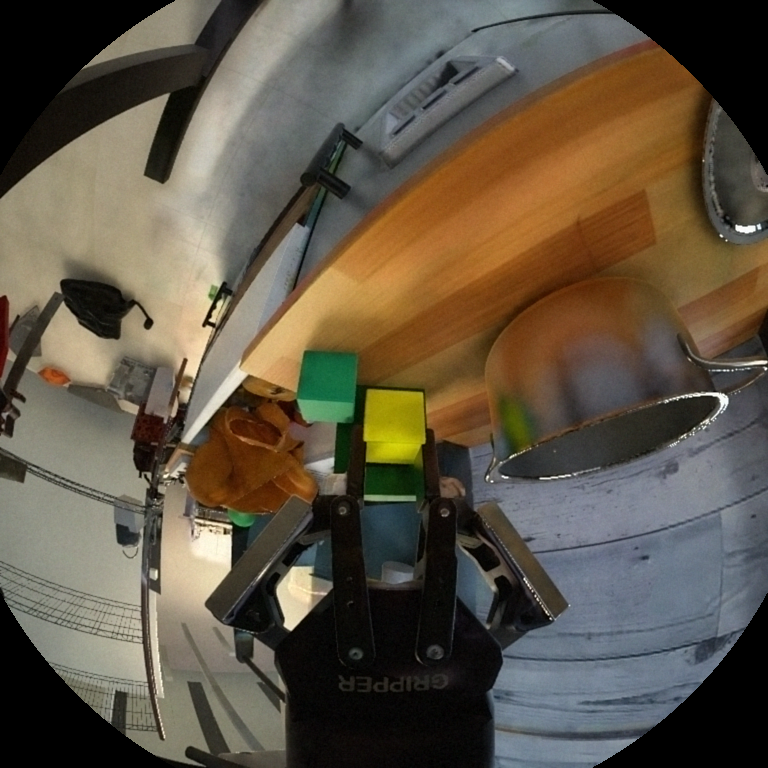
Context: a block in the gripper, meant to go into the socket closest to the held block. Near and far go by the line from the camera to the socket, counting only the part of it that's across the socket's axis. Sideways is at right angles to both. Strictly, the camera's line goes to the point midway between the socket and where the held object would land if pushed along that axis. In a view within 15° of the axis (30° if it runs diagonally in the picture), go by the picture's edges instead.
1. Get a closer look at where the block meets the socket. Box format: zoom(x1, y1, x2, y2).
zoom(340, 390, 450, 500)
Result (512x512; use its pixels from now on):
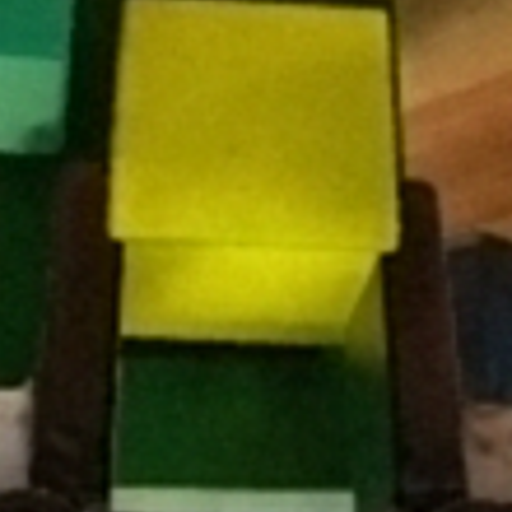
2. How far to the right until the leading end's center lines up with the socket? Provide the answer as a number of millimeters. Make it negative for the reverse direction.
0.1
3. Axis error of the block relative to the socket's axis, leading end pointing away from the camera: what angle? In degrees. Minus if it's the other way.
-4.5
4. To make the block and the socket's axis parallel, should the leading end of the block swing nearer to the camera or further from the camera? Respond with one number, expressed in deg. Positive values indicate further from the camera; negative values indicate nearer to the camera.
4.5
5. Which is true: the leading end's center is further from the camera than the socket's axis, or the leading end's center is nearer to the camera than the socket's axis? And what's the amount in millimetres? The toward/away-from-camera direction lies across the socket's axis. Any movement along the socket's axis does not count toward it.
0.7 mm nearer
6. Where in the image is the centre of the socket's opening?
(226, 242)
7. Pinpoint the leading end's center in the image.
(231, 230)
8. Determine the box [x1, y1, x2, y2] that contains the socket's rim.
[101, 124, 348, 362]
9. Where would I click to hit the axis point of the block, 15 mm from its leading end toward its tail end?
(243, 176)
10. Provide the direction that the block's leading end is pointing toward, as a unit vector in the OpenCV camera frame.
[-0.07, 0.57, 0.82]
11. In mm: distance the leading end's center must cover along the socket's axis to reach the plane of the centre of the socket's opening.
6.7 mm
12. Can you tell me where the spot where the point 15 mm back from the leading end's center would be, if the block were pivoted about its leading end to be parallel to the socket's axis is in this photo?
(249, 189)
